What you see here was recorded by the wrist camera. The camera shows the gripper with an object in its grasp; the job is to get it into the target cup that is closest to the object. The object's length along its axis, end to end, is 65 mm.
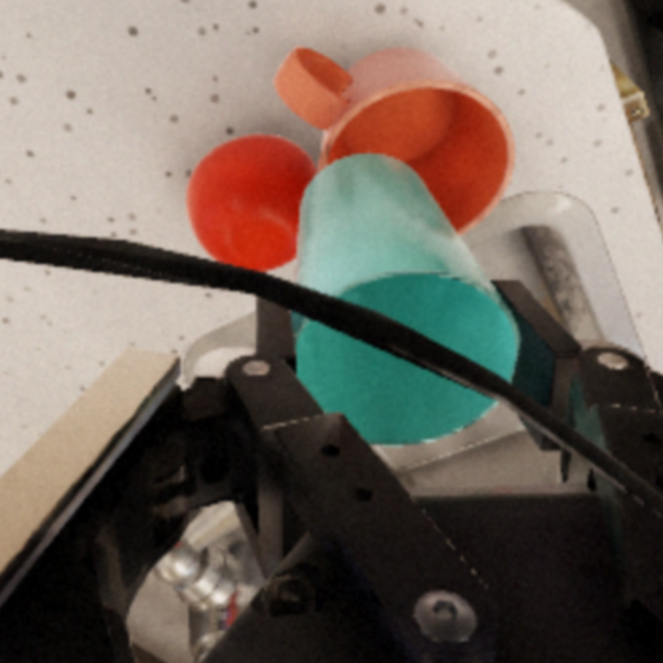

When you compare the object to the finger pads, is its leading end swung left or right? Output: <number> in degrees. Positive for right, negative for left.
1

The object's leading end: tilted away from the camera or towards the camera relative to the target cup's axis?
away

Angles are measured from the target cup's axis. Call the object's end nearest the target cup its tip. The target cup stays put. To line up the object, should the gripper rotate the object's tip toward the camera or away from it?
Rotate the tip 5° toward the camera.

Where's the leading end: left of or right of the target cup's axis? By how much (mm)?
left, 17.3 mm
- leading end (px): (364, 210)
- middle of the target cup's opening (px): (416, 173)
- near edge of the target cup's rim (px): (396, 93)
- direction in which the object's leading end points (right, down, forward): [-0.02, -0.53, 0.85]
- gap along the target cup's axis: 11.1 mm
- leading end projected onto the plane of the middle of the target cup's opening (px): (359, 188)
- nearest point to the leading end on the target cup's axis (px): (423, 193)
